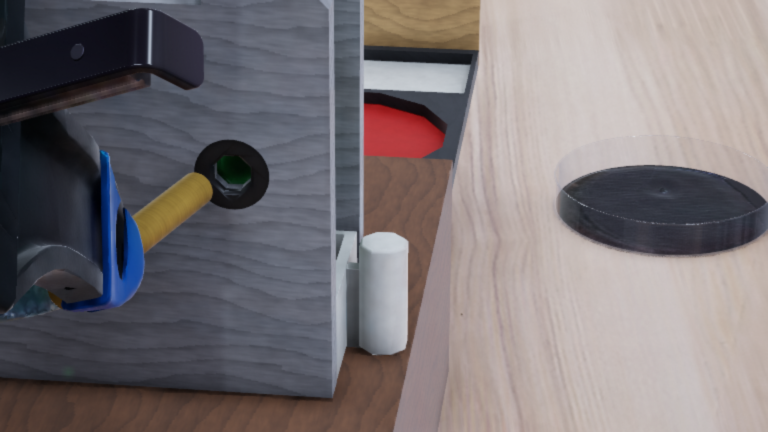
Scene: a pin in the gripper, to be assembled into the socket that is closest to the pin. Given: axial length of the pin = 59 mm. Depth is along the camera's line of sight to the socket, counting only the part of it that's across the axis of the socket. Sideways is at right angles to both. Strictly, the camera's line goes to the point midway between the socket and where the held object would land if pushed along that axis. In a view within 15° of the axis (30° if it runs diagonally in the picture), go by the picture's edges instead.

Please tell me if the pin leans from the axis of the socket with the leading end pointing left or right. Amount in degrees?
13.6° right
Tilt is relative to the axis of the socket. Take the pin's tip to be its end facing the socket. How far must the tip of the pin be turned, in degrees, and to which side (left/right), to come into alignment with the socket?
13.6 degrees, left
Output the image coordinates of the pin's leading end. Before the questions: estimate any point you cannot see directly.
(198, 187)
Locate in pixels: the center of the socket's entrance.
(232, 174)
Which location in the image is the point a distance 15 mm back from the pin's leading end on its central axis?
(166, 212)
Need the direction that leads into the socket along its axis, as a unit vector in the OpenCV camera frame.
[0.14, -0.42, 0.90]
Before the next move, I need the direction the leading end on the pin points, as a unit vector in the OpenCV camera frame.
[0.38, -0.37, 0.84]
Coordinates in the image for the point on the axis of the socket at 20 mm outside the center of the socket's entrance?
(213, 210)
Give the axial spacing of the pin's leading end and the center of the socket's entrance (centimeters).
1.47
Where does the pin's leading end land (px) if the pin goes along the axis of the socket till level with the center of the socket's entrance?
(212, 162)
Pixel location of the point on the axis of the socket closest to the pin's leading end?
(218, 200)
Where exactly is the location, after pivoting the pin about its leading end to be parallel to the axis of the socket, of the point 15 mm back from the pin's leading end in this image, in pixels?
(183, 215)
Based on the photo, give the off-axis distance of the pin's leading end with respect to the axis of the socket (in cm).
0.55
